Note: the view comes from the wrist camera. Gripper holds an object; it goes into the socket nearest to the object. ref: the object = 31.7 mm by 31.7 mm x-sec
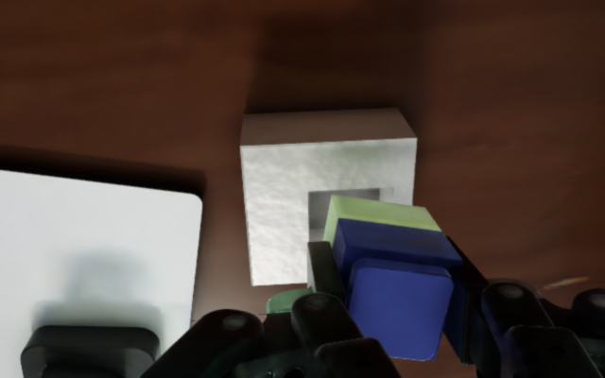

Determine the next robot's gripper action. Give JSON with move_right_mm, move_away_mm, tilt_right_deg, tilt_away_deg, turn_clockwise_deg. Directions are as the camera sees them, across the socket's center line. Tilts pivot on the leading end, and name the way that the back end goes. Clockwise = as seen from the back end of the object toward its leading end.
{"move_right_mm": -4.7, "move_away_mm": 8.2, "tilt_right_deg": -2, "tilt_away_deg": 7, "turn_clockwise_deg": -11}
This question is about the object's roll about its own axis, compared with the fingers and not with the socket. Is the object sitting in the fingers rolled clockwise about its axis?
yes
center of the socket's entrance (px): [350, 226]
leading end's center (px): [369, 244]
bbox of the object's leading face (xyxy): [314, 194, 425, 290]
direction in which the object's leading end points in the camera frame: [-0.05, -0.33, 0.94]
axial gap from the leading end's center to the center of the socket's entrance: 27.2 mm
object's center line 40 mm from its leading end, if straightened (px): [393, 323]
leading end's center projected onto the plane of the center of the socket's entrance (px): [357, 205]
